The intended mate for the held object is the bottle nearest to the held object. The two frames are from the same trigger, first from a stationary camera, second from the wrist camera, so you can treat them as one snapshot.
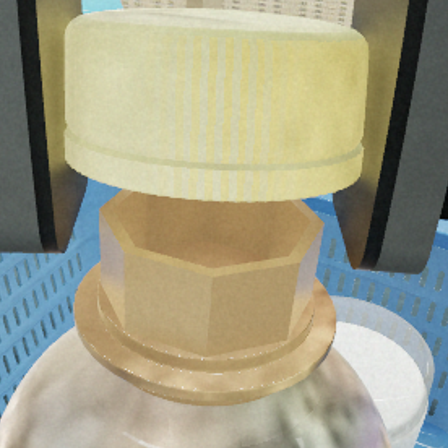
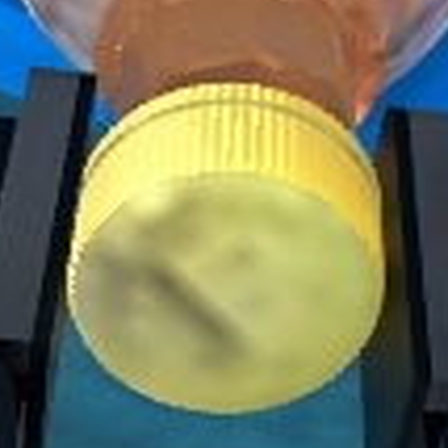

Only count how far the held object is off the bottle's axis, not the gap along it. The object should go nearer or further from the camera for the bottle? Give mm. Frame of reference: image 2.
Nearer, 2 mm.
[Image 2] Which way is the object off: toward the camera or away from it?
Away from the camera, 2 mm.
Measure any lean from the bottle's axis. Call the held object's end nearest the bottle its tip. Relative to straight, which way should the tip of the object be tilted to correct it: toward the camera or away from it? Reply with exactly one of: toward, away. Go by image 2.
toward
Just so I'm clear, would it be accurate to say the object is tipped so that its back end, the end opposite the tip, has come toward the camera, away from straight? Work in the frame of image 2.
Yes
